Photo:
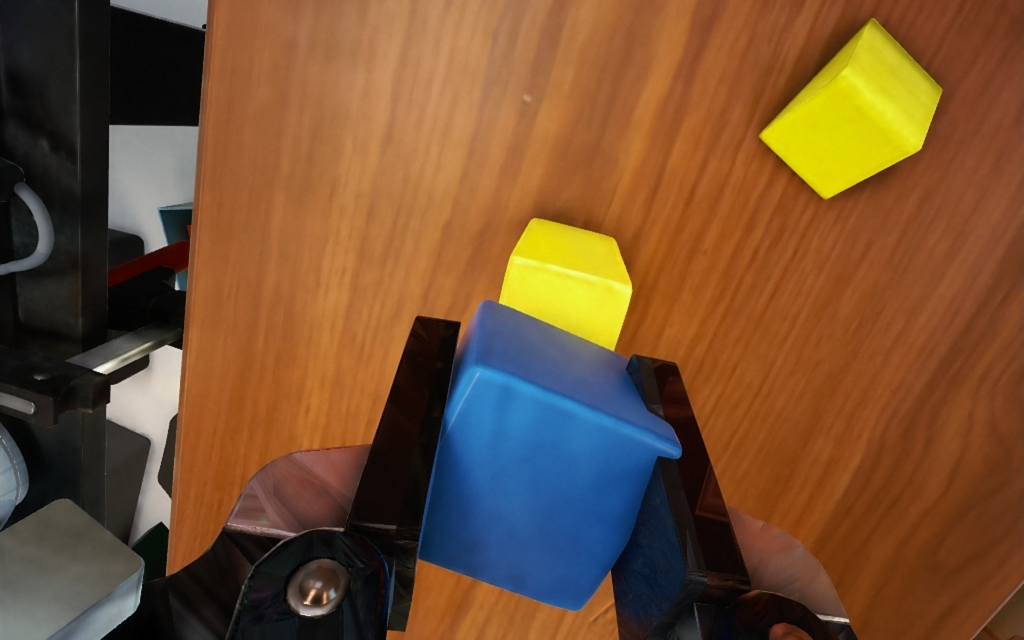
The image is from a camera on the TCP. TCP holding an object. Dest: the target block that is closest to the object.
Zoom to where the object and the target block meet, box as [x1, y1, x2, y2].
[350, 120, 790, 560]
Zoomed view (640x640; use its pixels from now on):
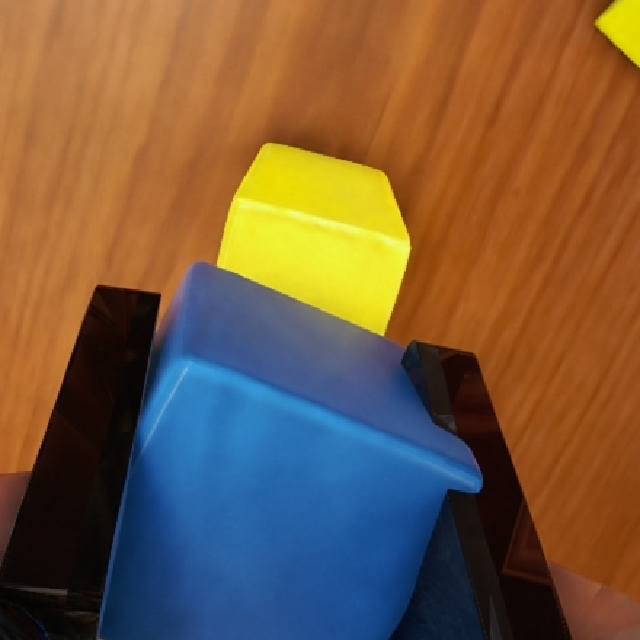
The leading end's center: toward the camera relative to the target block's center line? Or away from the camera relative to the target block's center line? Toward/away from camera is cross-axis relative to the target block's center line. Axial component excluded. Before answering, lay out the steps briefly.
Leading end at (251, 400), target block at (299, 305)
Gap along the axis ≈ 27.5 mm
Pushed straight on, it lands at (268, 321)
Its miss has a component of 20.9 px away from the camera
Scale that way ≈ 5.78 px/mm
Offset = 20.9 / 5.78 = 3.6 mm
Answer: Away
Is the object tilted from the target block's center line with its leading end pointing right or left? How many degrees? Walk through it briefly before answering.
Leading end at (251, 400)
30 mm back along its center line: (262, 551)
If it were straight, that would be at (218, 557)
The difference has a component of 42.2 px right
At about 11.16 px/mm, that's 42.2 / 11.16 = 3.8 mm
Its rear end leans asin(3.8 / 30) = 7° that way, so its leading end points left
Answer: Left, 7°
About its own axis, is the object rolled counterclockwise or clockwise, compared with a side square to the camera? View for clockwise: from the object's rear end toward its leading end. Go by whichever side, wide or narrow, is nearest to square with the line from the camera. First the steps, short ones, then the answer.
Across its leading end, its midline runs from (143, 355) to (356, 444)
Square to the camera, that would run from (134, 408) to (369, 393)
So it's rolled about 29° clockwise
Answer: Clockwise
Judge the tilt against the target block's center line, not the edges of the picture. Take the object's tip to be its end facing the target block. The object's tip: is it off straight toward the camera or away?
Away, by 2°.
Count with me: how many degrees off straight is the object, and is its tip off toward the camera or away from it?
2 degrees, away from the camera.
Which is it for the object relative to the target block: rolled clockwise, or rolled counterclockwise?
Clockwise
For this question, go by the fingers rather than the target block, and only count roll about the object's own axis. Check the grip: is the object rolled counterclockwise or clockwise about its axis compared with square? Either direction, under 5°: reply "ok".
Clockwise
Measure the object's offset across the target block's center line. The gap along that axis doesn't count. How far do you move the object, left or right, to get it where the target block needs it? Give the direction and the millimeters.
4.4 mm right
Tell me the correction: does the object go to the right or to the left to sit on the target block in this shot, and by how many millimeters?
To the right, 4.4 millimeters
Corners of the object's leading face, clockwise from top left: (191, 249), (412, 346), (304, 533), (98, 453)
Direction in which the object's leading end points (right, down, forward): [-0.01, -0.31, 0.95]
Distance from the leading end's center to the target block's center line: 5.7 mm
